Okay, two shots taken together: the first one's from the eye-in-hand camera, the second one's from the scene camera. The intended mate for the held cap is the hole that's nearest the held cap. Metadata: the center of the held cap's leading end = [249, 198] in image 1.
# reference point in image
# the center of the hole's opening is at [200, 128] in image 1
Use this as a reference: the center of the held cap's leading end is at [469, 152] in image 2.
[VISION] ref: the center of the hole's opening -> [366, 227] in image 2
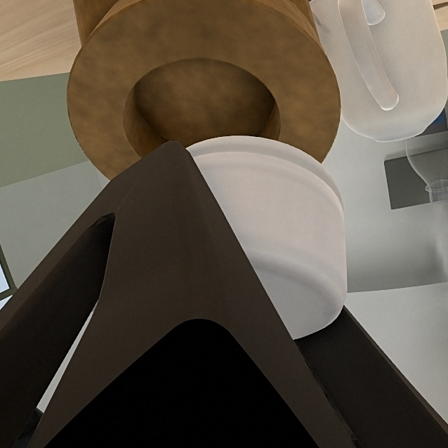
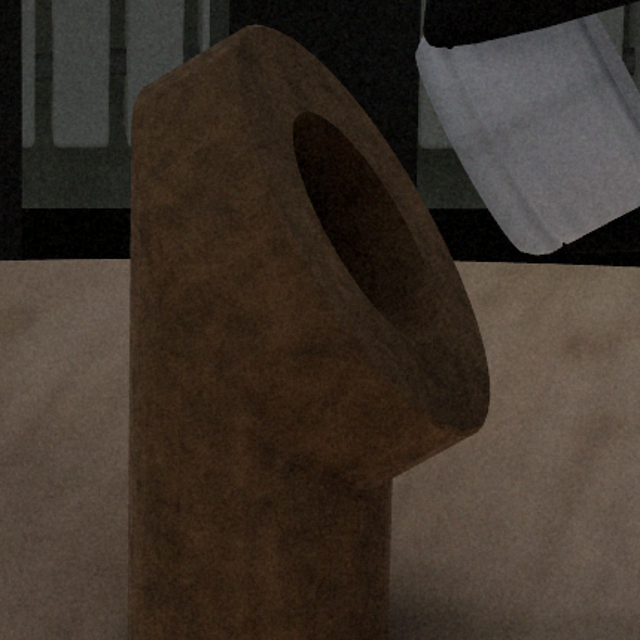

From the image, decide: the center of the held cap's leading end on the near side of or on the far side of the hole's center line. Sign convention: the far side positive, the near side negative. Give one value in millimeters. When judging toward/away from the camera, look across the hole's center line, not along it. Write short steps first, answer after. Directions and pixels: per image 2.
Image 2: leading end at [469, 152], hole at [366, 227]
Image 1: leading end at [249, 198], hole at [200, 128]
Let g be the gap along the axis, d the offset away from image 2's camera, and s the offset downward in image 2
s ≈ -1.8 mm
In image 2 it looks 16.2 mm out along the axis: 0.96 g + 0.29 d = 16.2
In image 1 it looks 9.7 mm across the axis (right is positive): -0.95 d - 0.31 s = 9.7
Solving: g = 19.8 mm, d = -9.6 mm
Answer: -9.6

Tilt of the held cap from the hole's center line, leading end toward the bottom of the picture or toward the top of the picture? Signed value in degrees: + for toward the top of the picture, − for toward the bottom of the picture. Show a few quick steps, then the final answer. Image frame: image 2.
Leading end at [469, 152]
20 mm back along its center line: [607, 78]
If it were straight, that would be at [602, 76]
The difference has a component of 3.9 px toward the bottom of the picture
At about 7.89 px/mm, that's 3.9 / 7.89 = 0.5 mm
Its rear end leans asin(0.5 / 20) = 1° that way, so its leading end points toward the top of the picture
Answer: 1

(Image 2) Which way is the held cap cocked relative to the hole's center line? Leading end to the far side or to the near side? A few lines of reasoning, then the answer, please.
If it were straight, the held cap would be seen about 75° from end-on
It's seen about 83° from end-on
Its rear end leans 83 - 75 = 8° to the far side, so its leading end points to the near side
Answer: near side

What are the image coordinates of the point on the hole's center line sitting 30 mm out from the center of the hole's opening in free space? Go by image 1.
[188, 245]

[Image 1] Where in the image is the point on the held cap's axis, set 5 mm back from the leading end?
[245, 220]

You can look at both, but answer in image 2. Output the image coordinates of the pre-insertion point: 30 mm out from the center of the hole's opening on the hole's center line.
[559, 117]

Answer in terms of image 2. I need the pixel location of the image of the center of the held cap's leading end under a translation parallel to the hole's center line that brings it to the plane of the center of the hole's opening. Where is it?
[341, 225]

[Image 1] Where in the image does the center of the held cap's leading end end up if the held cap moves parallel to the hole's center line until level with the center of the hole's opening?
[246, 128]

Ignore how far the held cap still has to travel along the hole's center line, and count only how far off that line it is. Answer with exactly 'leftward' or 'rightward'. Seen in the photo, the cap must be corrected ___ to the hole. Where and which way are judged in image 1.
leftward

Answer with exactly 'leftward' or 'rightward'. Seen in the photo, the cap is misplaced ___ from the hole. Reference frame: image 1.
rightward
